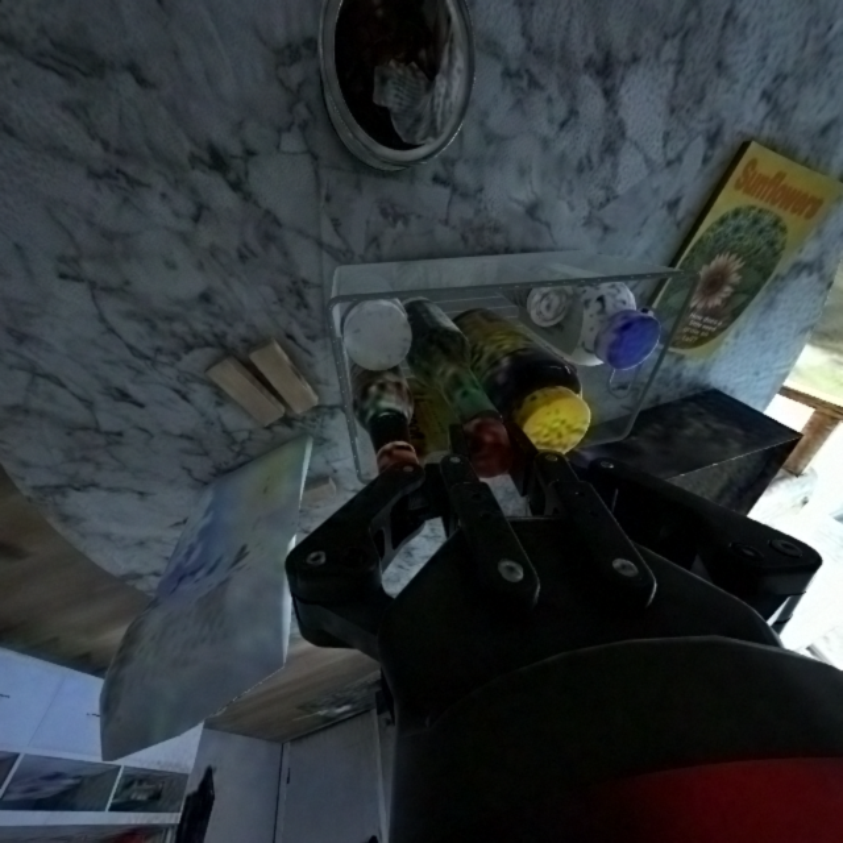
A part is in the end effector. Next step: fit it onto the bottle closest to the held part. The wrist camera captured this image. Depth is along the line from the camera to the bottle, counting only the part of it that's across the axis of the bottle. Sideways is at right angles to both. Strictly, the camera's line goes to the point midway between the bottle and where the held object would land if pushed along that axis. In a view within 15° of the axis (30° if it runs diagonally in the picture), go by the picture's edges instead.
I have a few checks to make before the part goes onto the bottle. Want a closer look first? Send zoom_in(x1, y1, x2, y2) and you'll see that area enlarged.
zoom_in(410, 360, 550, 500)
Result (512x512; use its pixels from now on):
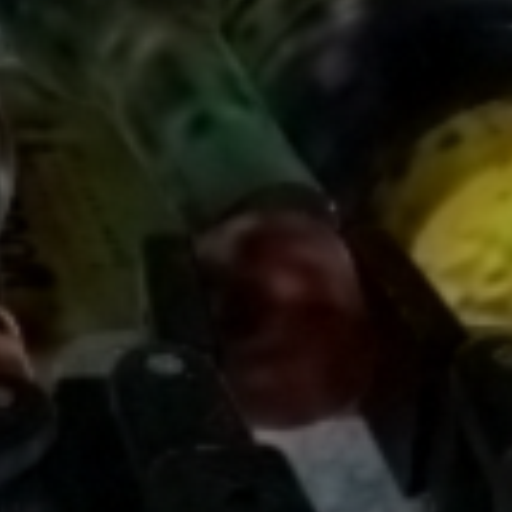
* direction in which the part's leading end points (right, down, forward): [-0.01, -0.62, 0.78]
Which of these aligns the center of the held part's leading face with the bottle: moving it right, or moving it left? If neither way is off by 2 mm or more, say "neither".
right
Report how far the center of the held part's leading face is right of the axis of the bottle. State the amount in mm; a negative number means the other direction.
-4
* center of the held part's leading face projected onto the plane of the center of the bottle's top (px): (241, 242)
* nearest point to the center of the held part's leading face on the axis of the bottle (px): (295, 277)
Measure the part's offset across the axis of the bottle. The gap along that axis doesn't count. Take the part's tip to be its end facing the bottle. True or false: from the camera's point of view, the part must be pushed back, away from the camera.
True
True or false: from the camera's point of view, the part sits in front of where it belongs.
True
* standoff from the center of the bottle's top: 9 mm
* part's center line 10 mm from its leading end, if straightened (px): (290, 322)
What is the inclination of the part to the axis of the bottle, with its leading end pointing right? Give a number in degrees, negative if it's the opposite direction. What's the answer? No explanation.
12
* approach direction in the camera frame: [-0.22, -0.57, 0.79]
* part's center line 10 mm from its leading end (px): (274, 326)
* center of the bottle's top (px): (272, 241)
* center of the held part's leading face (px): (263, 278)
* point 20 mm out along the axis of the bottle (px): (327, 326)
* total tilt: 12 degrees
